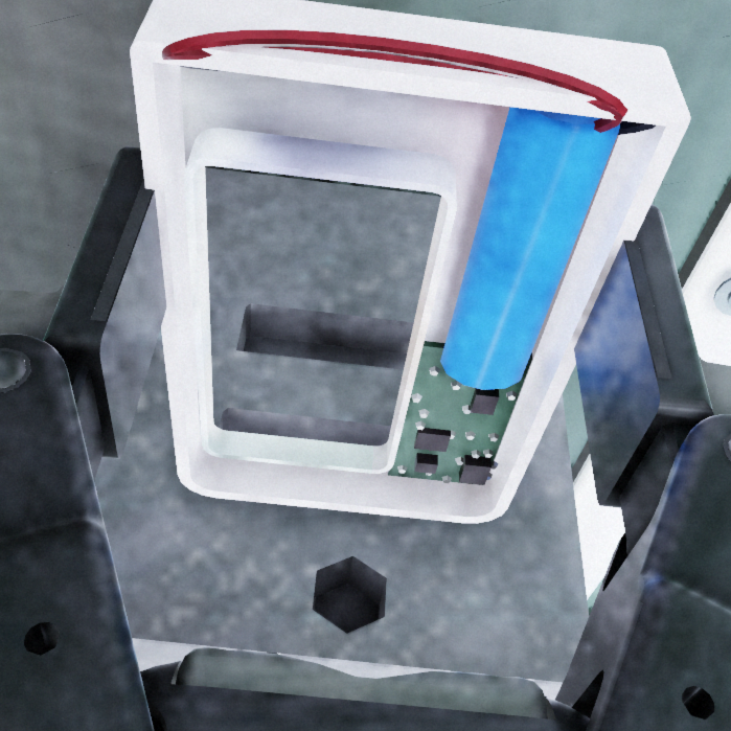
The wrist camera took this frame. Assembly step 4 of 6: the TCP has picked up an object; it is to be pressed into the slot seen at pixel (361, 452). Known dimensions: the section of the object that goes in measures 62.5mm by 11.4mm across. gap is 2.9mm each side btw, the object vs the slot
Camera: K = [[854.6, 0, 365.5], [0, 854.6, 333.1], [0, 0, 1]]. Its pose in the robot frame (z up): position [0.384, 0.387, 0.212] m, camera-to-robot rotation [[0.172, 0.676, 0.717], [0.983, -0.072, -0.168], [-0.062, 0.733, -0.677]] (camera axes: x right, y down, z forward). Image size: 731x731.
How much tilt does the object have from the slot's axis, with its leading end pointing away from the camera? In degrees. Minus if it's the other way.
-0.8
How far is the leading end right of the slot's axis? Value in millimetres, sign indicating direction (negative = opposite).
-2.7
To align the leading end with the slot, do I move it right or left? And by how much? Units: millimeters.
Right, 2.7 mm
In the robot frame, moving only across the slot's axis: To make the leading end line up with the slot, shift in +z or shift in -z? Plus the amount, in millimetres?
-z, 24.0 mm
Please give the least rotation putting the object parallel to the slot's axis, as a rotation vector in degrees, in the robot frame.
[0, 1, 0]
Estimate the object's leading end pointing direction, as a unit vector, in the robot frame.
[0.96, -0.28, 0.01]
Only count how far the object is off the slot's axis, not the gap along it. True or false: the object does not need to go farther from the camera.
False
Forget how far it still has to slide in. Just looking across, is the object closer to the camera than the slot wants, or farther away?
closer
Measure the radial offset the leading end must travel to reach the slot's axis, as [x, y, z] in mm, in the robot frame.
[1.2, 4.1, -24.0]
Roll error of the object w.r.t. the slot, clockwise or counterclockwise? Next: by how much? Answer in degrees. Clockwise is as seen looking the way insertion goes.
Counterclockwise, 0.6 degrees
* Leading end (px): (342, 487)
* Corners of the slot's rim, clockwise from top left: (223, 407), (501, 438), (505, 499), (210, 466)
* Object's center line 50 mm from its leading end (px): (371, 311)
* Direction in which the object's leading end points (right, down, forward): [-0.11, 0.68, 0.73]
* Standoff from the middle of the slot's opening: 21.8 mm
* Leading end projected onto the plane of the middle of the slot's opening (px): (334, 541)
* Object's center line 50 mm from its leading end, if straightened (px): (369, 314)
